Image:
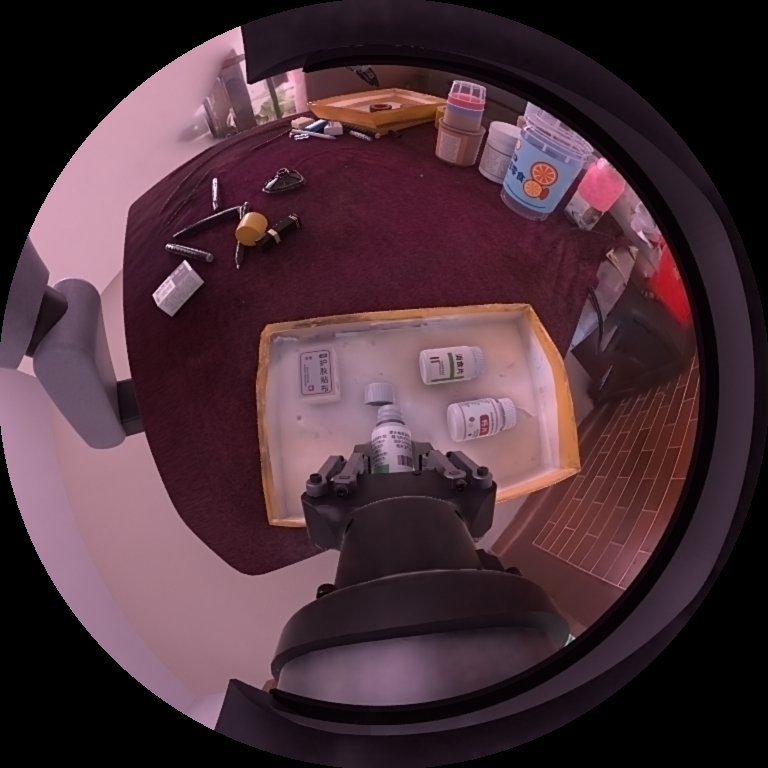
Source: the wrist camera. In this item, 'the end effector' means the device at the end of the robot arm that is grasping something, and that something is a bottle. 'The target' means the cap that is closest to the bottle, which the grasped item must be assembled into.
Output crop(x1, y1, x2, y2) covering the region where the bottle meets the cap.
crop(340, 370, 450, 480)
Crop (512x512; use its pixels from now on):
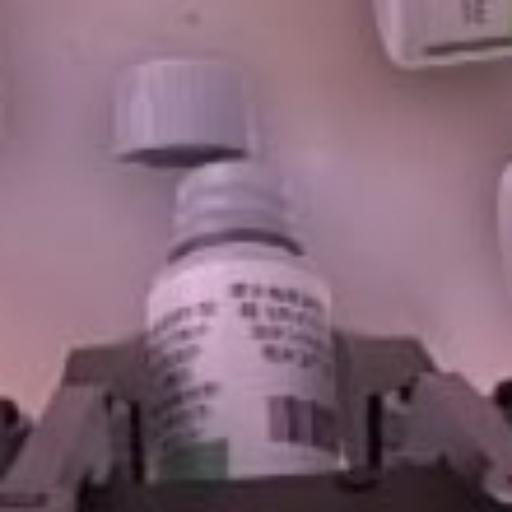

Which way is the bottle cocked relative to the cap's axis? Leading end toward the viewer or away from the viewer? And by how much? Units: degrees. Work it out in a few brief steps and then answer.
If it were straight, the bottle would be seen about 82° from end-on
It's seen about 58° from end-on
Its back end leans 82 - 58 = 24° toward the viewer, so its leading end points away from the viewer
Answer: away, 24°

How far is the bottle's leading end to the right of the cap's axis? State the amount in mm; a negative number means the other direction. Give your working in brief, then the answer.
Leading end at (232, 190), cap at (184, 156)
Gap along the axis ≈ 8.1 mm
Pushed straight in, it lands at (231, 149)
Its miss has a component of 46.5 px to the right
Scale that way ≈ 5.06 px/mm
Offset = 46.5 / 5.06 = 9.2 mm
Answer: 9.2

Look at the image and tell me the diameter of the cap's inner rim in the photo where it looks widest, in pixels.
127 px

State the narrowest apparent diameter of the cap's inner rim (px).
21 px

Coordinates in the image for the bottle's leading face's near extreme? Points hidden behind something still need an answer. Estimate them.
(232, 160)

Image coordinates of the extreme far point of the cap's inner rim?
(186, 166)

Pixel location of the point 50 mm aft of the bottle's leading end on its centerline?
(244, 432)

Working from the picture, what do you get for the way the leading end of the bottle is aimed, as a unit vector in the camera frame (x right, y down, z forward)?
[-0.03, -0.79, 0.61]

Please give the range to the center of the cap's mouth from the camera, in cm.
24.8 cm

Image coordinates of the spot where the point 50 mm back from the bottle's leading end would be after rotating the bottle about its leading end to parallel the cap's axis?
(242, 448)
